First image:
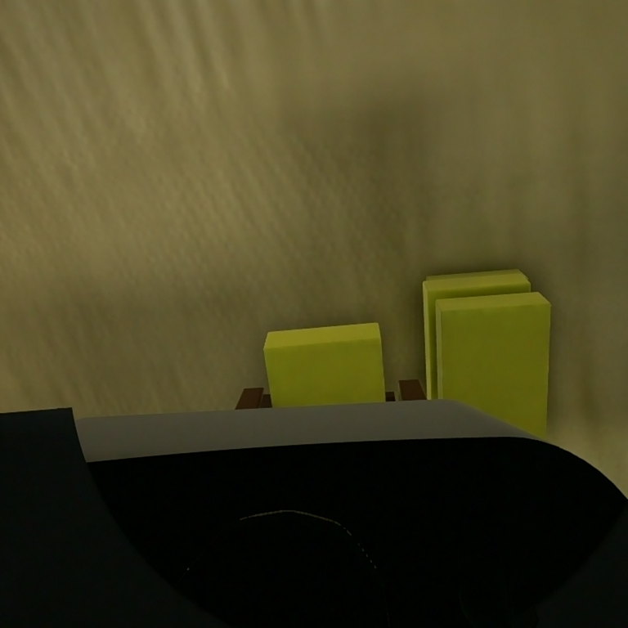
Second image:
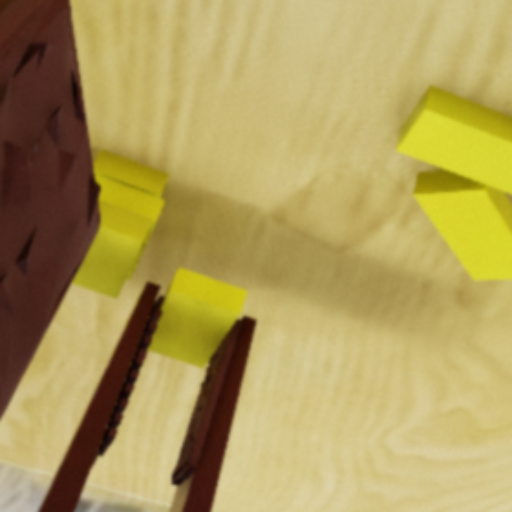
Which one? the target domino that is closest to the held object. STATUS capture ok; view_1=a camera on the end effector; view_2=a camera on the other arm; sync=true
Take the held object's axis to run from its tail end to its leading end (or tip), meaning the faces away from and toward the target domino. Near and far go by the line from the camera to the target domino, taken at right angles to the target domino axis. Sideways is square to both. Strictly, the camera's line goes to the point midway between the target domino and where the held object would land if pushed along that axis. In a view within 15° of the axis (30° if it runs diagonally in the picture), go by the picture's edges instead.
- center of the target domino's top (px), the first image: (495, 415)
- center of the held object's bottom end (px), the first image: (334, 434)
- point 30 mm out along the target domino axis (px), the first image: (543, 512)
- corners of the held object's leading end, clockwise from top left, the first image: (267, 331), (378, 321), (394, 524), (297, 530)
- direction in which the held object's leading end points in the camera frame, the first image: [0.04, -0.36, 0.93]
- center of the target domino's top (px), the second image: (95, 260)
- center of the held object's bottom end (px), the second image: (196, 309)
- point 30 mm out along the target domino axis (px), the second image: (52, 358)
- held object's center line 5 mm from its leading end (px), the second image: (190, 324)
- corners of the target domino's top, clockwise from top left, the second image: (69, 215), (144, 241), (117, 299), (51, 277)
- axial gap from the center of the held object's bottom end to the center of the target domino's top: 3.9 mm
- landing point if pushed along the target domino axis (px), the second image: (200, 297)
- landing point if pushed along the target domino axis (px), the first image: (334, 424)
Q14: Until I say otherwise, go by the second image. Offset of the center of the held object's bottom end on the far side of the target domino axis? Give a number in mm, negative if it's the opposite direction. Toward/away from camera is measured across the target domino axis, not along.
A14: 1.5
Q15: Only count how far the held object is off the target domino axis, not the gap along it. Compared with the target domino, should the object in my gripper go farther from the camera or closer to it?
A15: It should go closer to the camera.
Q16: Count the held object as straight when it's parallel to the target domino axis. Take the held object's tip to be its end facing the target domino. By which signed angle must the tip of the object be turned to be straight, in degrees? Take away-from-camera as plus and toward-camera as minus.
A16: -2°
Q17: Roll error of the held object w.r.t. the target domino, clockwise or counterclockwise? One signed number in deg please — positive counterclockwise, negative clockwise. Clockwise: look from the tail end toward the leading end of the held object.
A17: 1
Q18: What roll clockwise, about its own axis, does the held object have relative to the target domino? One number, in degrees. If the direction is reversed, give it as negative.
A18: -1
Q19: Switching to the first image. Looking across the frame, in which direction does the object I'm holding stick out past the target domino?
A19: To the left.
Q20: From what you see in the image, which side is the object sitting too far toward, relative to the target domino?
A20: The left
